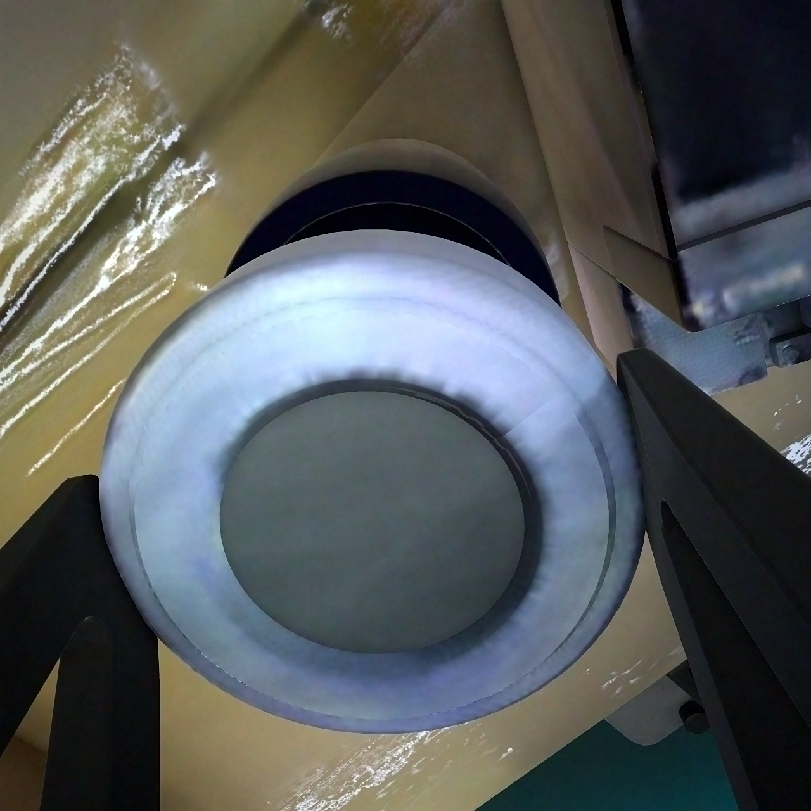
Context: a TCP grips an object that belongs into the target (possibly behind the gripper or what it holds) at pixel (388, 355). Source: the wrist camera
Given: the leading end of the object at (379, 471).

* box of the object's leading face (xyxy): [142, 229, 617, 658]
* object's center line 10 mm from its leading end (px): (374, 512)
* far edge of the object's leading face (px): (359, 657)
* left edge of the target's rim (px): (240, 339)
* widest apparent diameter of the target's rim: 294 px
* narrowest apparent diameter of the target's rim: 280 px
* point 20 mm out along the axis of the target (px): (384, 387)
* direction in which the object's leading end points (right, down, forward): [0.02, -0.38, 0.92]
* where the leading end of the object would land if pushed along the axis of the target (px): (392, 335)
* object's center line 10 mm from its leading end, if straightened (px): (375, 510)
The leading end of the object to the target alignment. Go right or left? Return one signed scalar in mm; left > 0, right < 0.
0.4
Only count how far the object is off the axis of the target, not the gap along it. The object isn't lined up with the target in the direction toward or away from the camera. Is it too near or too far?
Too near
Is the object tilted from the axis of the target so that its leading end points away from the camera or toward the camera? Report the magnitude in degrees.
1° toward
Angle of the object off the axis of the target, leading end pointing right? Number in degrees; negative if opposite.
1
